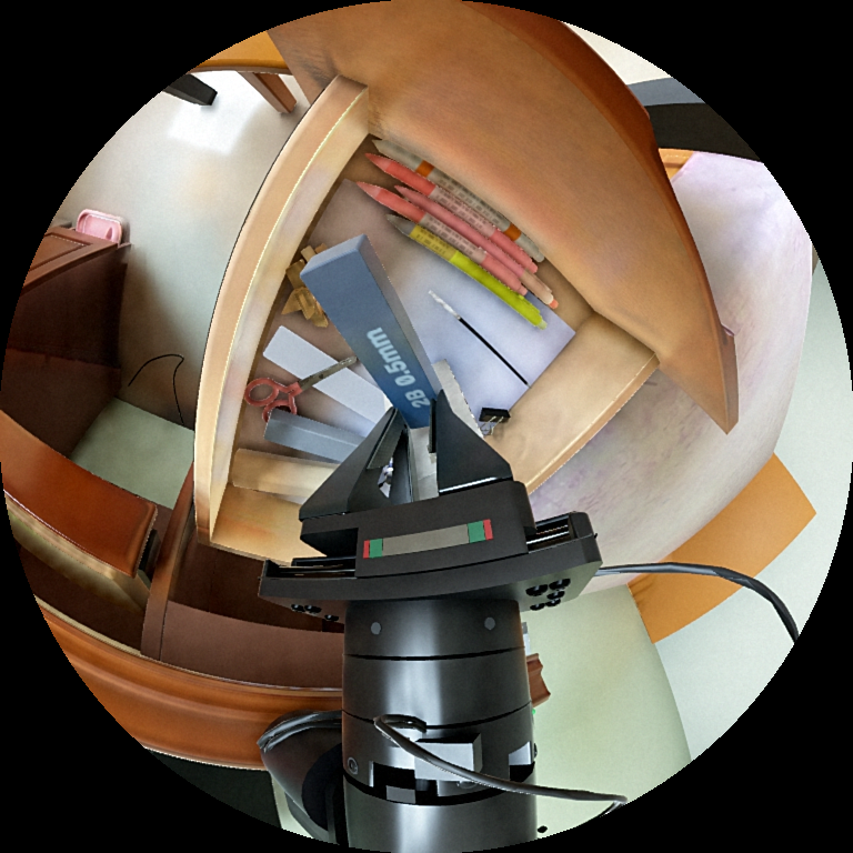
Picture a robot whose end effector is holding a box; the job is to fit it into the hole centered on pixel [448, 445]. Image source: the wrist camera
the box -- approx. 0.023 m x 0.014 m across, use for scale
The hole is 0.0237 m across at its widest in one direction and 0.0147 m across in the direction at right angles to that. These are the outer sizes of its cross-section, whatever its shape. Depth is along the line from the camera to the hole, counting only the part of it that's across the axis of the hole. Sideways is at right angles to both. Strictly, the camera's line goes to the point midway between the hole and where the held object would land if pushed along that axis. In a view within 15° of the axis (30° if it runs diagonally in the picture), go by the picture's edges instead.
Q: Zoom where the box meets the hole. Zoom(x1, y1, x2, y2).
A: zoom(300, 220, 570, 490)
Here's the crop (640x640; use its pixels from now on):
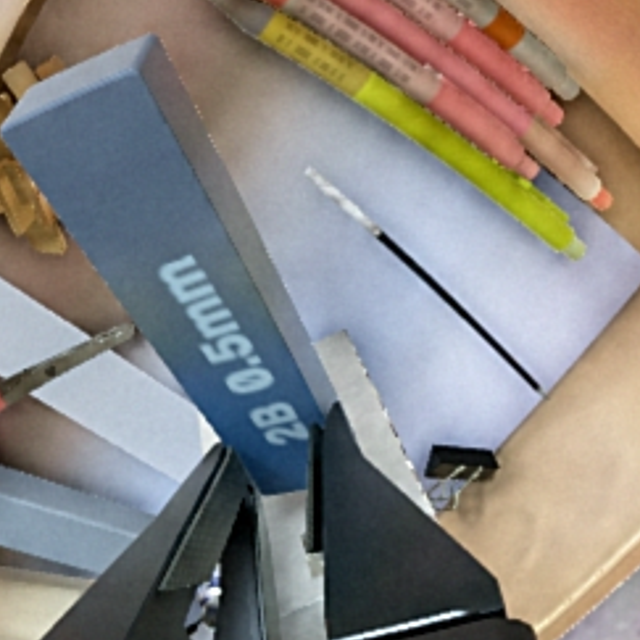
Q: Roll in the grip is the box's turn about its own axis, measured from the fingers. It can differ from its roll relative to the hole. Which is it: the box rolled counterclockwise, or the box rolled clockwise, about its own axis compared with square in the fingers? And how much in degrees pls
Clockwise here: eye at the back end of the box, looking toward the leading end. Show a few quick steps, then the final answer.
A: Across its leading end, its midline runs from [263, 473] to [357, 458]
Square in the fingers, that would run from [263, 479] to [356, 452]
So it's rolled about 8° clockwise
Answer: Clockwise, 8 degrees
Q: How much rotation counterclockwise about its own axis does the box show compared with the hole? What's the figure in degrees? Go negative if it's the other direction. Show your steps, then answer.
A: Across its leading end, its midline runs from [263, 473] to [357, 458]
Matched to the hole, that would run from [265, 485] to [354, 446]
So it's rolled about 18° clockwise
Answer: -18
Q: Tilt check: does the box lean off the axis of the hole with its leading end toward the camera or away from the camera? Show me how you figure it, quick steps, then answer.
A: Leading end at [309, 466]
50 mm back along its center line: [221, 319]
If it were straight, that would be at [202, 298]
The difference has a component of 22.6 px toward the camera
At about 2.18 px/mm, that's 22.6 / 2.18 = 10.4 mm
Its back end leans asin(10.4 / 50) = 12° that way, so its leading end points away from the camera
Answer: Away
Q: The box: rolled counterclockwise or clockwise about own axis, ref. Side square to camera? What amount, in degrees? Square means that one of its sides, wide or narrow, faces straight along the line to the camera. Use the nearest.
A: Clockwise, 27 degrees
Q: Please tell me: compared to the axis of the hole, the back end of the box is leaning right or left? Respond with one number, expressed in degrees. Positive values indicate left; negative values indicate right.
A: -1
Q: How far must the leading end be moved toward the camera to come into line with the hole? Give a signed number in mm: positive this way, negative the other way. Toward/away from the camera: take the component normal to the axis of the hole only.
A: 14.0
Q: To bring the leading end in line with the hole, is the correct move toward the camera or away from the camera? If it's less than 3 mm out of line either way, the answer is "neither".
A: Toward
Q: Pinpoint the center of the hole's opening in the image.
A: [351, 535]
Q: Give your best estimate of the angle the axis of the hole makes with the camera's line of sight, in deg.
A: 44 degrees
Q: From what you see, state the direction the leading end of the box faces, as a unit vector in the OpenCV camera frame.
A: [0.33, 0.51, 0.80]
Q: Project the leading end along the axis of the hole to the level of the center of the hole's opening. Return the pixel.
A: [330, 499]
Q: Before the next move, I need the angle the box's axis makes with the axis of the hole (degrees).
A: 12 degrees
